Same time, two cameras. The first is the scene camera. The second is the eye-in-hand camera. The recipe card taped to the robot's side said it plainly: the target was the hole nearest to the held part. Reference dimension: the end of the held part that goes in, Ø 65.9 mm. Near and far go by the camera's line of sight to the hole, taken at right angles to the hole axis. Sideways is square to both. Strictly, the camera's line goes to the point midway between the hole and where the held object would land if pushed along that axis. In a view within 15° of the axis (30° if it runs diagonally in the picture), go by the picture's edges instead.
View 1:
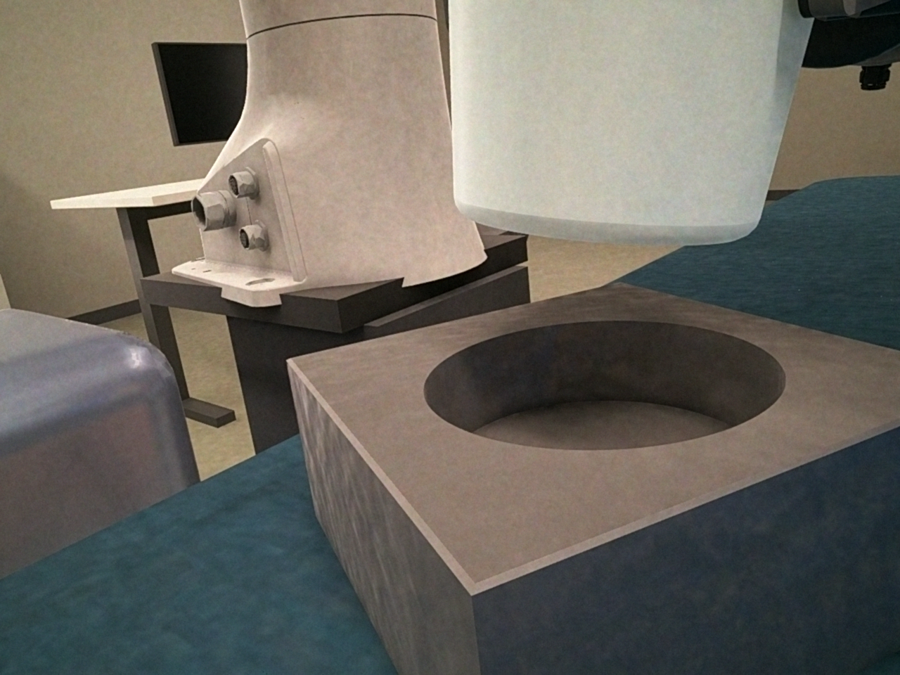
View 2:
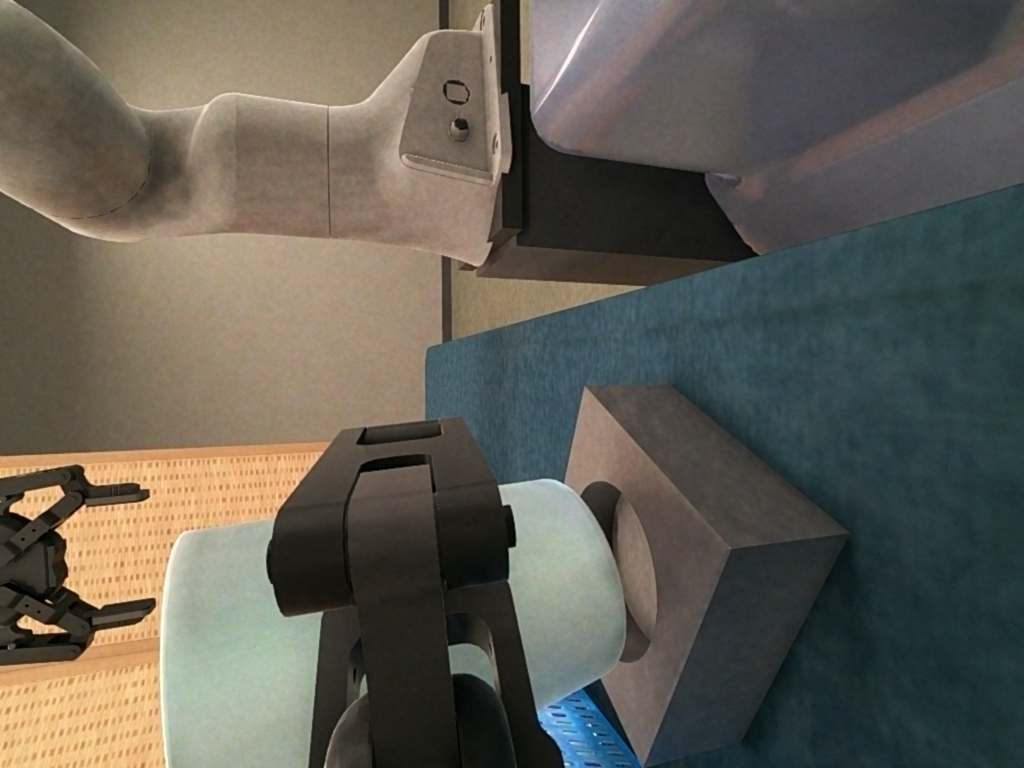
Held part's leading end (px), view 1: (598, 223)
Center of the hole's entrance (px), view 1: (594, 370)
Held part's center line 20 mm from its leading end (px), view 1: (609, 126)
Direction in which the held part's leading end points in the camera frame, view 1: [-0.05, 0.95, 0.30]
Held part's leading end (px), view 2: (574, 570)
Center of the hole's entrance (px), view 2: (607, 567)
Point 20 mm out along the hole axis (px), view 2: (560, 573)
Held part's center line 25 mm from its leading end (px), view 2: (506, 591)
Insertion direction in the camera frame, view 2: [0.95, -0.01, 0.31]
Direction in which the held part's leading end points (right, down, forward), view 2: [0.91, -0.14, 0.40]
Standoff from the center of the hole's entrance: 25 mm
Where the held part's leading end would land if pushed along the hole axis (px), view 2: (638, 561)
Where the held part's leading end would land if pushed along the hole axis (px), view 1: (603, 332)

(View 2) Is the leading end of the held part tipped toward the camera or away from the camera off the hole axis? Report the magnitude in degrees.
Away, 2°

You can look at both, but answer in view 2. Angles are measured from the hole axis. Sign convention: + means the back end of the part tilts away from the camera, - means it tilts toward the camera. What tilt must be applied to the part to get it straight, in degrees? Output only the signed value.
+2

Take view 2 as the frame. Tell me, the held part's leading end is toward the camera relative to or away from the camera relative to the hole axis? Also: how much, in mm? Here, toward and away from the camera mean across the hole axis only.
Toward, 25 mm

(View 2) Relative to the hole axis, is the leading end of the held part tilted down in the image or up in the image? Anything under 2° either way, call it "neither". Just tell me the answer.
Up
